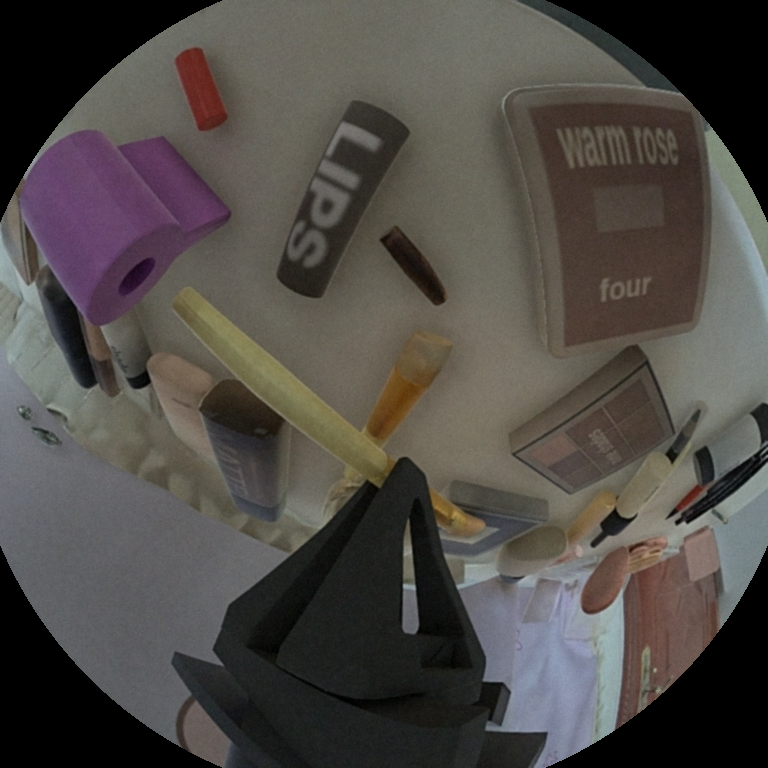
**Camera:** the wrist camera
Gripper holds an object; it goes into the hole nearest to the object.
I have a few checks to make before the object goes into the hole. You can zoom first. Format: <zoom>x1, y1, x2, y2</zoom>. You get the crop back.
<zoom>50, 180, 250, 380</zoom>
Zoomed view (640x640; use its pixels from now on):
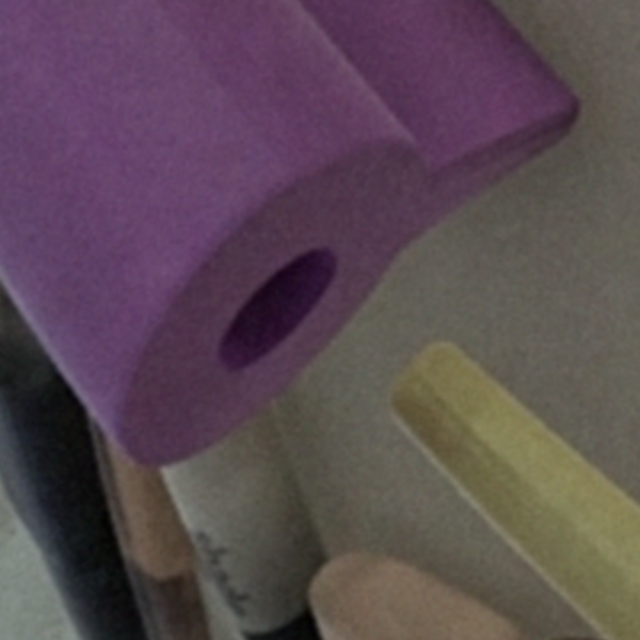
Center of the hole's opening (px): (278, 309)
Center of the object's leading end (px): (412, 370)
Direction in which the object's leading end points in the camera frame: [-0.61, -0.62, -0.50]
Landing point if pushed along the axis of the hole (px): (330, 276)

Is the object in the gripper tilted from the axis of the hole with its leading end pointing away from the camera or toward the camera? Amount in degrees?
Toward, 1.9 degrees

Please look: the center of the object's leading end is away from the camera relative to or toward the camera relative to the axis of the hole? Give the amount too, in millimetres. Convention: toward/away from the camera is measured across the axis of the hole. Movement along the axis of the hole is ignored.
Away, 3.2 mm

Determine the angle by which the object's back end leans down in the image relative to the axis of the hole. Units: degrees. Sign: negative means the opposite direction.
-3.2

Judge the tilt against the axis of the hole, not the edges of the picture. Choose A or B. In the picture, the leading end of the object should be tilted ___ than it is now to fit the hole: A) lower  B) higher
B

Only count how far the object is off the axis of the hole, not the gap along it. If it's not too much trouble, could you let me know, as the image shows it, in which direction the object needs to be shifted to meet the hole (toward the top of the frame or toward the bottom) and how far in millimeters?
Toward the bottom of the frame, 4.8 mm

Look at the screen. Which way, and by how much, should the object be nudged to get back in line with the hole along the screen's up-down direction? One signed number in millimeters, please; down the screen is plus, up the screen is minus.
+4.8 mm
